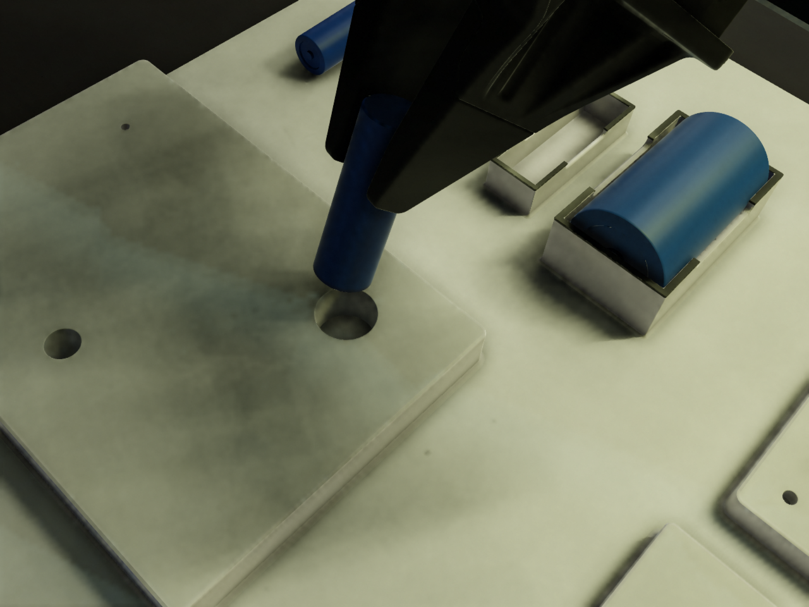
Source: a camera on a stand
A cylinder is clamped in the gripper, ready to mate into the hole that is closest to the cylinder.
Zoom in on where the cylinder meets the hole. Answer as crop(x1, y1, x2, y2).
crop(220, 30, 550, 360)
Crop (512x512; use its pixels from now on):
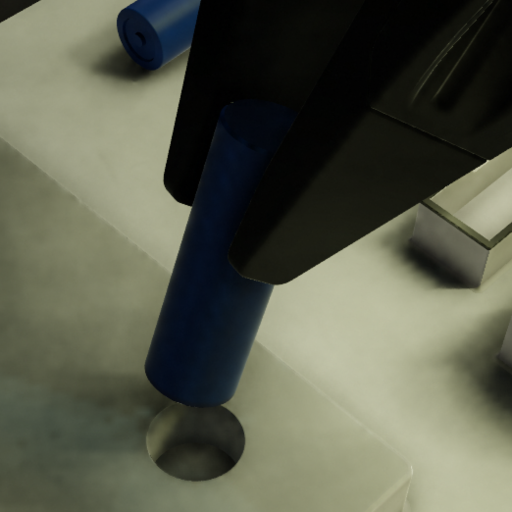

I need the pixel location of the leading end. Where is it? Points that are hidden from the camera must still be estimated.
(190, 377)

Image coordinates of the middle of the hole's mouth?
(195, 439)

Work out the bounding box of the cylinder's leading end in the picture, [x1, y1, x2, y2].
[144, 346, 236, 409]

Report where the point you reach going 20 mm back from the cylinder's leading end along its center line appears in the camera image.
(221, 284)

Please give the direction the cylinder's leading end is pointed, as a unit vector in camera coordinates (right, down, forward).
[-0.29, 0.73, 0.62]

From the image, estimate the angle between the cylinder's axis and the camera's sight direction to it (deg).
52.0

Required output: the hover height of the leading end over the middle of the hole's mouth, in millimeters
10

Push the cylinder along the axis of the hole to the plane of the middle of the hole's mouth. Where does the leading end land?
(190, 410)

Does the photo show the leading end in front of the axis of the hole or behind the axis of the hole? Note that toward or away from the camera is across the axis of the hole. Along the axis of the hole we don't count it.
Behind

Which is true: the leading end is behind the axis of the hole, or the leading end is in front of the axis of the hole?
Behind

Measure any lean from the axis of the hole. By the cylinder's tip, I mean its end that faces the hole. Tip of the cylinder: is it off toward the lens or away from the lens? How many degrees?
Toward the lens, 14.1°

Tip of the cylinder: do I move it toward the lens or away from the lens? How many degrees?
Away from the lens, 14.1°

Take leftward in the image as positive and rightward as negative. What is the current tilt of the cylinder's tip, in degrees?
13.9°

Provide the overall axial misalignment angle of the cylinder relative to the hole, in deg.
19.7
